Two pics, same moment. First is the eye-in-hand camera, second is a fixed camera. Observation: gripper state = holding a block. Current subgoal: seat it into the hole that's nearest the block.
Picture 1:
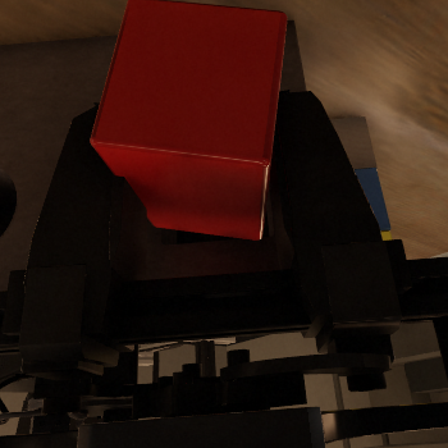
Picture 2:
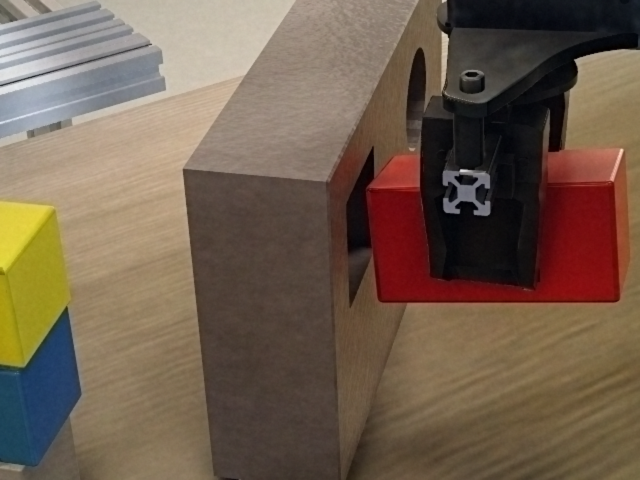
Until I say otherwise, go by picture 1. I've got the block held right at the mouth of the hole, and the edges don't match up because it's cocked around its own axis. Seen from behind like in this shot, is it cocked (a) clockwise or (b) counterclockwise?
a
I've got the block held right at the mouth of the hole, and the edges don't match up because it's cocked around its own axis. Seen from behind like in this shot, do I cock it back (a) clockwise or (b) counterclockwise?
b
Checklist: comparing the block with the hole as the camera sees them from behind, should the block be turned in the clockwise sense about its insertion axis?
No
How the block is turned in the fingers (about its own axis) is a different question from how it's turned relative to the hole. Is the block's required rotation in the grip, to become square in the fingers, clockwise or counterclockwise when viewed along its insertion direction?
Counterclockwise
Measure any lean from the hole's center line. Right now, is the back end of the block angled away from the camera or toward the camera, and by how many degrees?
Toward the camera, 8 degrees
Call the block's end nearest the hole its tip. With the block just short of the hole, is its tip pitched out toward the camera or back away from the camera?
Back away from the camera
